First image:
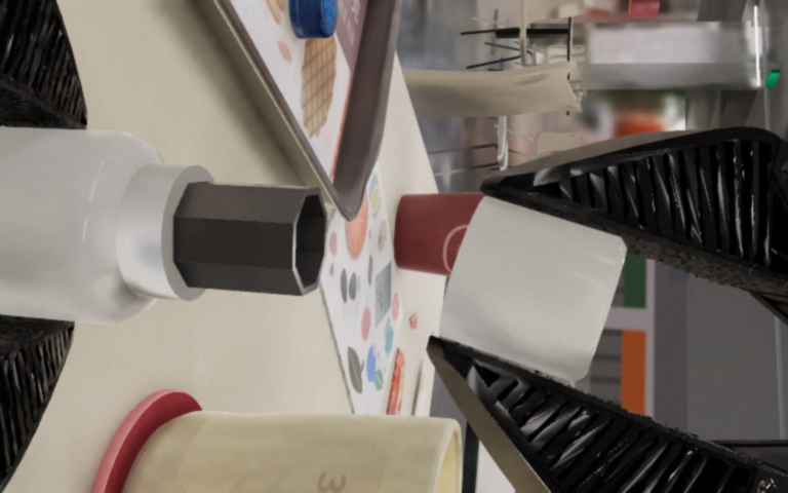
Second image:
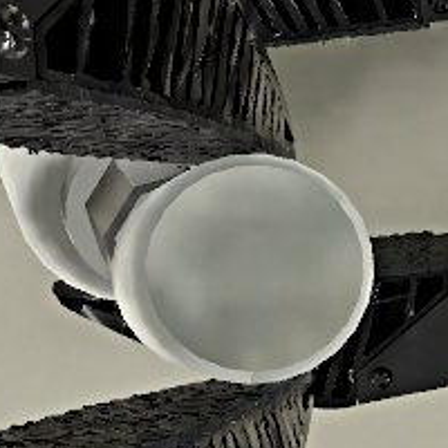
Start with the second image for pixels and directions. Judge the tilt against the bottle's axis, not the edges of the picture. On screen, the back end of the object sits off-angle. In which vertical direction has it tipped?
Up
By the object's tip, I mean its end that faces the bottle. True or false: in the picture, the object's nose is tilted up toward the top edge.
False
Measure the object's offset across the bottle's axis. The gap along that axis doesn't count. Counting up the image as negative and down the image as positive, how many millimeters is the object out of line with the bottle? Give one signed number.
-3 mm
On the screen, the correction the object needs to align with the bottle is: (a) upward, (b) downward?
(b) downward
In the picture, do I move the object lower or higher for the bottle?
Move it lower in the picture.
